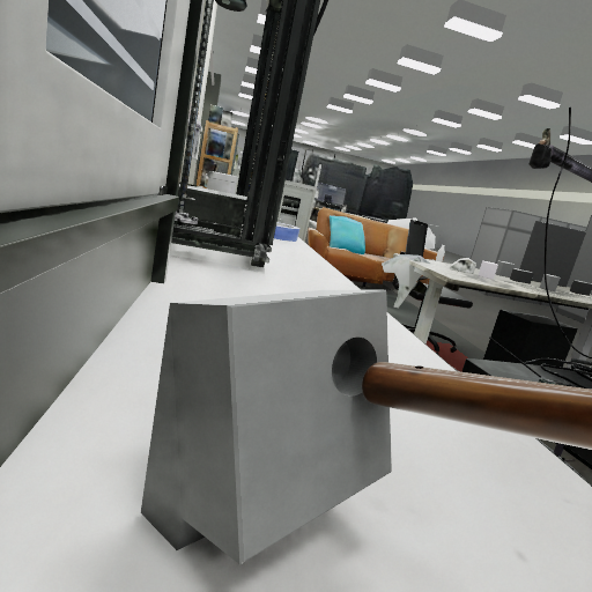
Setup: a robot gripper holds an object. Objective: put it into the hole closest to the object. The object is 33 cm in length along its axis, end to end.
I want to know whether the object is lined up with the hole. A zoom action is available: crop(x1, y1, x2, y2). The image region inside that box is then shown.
crop(270, 210, 580, 520)
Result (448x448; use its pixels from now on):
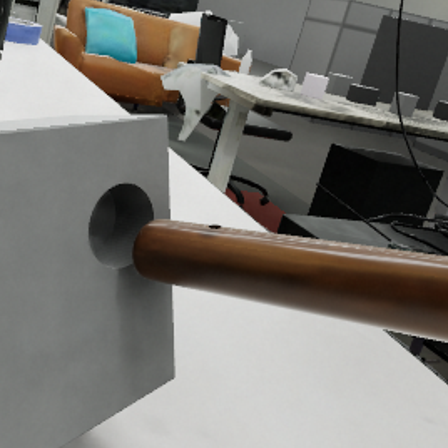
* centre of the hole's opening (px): (123, 225)
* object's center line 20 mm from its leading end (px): (238, 263)
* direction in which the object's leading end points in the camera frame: [-0.73, -0.01, 0.69]
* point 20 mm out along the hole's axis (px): (209, 239)
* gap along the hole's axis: 2.3 mm
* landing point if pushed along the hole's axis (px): (139, 245)

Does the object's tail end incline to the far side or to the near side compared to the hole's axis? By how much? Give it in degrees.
3 degrees to the far side

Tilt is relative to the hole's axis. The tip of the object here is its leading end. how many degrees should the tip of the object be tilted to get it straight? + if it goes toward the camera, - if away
-3°

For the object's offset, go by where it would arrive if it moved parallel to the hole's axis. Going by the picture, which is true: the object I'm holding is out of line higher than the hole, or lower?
lower

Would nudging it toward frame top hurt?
No

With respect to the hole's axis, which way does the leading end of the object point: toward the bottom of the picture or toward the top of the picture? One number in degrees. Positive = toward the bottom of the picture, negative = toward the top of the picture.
+1

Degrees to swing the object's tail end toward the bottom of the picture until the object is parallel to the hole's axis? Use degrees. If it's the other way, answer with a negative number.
+1

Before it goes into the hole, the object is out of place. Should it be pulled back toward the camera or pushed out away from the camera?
Pulled back

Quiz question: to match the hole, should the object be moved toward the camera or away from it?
Toward it
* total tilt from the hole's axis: 3 degrees
